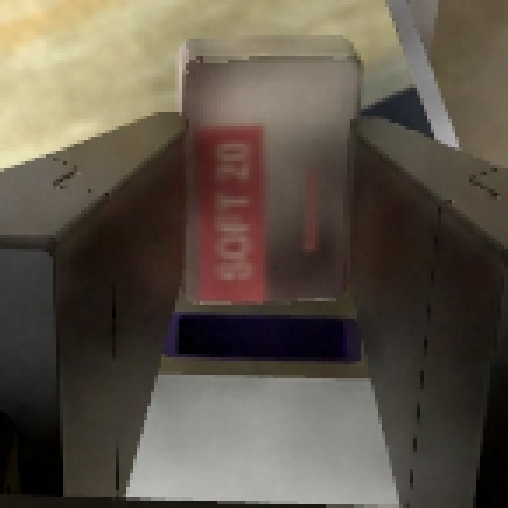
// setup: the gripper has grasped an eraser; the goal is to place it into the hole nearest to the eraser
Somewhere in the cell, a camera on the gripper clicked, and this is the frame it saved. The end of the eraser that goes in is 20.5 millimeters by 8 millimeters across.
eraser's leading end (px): (261, 291)
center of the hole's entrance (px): (261, 337)
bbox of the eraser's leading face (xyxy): [177, 274, 347, 308]
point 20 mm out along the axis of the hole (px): (267, 197)
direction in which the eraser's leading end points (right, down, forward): [-0.02, 0.90, 0.44]
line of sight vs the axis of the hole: 56°
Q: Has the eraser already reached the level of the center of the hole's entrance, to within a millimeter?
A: no
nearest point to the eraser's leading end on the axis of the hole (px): (263, 290)
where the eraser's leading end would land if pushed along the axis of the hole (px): (259, 337)
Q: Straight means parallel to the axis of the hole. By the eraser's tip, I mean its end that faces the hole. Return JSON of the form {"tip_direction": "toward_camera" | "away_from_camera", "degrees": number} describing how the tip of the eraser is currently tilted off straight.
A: {"tip_direction": "toward_camera", "degrees": 5}
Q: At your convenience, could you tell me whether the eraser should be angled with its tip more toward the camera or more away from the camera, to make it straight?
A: Away
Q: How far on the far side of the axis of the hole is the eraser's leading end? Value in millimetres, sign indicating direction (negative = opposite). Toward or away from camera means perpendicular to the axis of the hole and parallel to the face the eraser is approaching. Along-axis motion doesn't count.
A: -0.1
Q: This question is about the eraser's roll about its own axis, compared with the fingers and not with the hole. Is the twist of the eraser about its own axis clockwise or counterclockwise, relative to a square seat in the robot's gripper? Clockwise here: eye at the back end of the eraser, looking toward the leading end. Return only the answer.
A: counterclockwise
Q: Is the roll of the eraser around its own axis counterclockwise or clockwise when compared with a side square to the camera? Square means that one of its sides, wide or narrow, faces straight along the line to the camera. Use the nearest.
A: counterclockwise
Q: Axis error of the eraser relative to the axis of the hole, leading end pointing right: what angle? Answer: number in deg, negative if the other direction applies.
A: 0
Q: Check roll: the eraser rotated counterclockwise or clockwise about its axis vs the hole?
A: counterclockwise
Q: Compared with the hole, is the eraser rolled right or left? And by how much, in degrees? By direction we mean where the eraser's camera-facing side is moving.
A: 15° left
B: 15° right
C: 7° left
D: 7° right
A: D
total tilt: 5°
